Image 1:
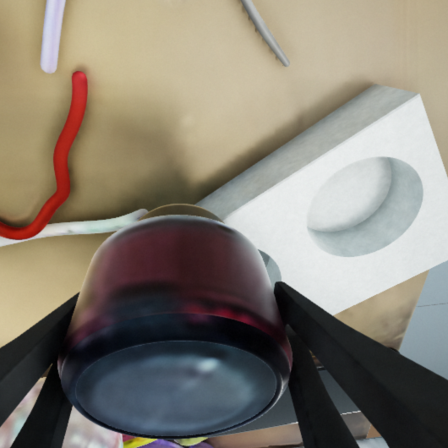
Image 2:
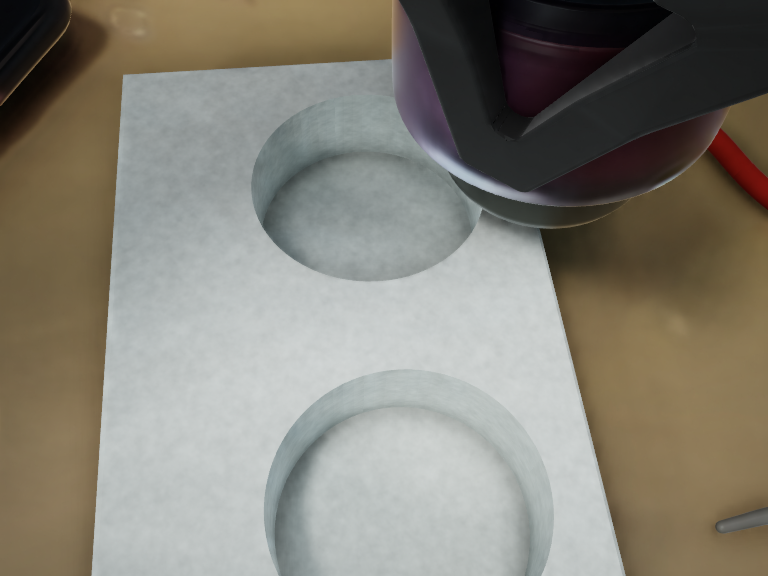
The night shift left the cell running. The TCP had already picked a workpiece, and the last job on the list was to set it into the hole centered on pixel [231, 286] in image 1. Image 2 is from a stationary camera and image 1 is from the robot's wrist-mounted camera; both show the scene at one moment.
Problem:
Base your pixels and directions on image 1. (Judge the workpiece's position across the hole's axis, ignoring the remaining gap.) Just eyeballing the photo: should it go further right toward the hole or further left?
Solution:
It should go further right.

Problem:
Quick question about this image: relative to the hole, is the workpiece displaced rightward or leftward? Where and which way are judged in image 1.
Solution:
It's displaced leftward.

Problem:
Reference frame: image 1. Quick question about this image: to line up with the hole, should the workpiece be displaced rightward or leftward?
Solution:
It should be displaced rightward.

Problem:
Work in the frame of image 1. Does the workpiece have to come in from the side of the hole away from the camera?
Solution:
No

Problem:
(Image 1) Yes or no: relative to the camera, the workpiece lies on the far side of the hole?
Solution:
No

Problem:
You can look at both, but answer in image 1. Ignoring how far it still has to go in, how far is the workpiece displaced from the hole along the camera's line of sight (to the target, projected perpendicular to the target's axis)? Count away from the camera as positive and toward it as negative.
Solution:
-35 mm

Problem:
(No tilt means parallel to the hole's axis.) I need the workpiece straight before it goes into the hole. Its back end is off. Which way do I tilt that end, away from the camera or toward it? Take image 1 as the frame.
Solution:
Toward the camera.
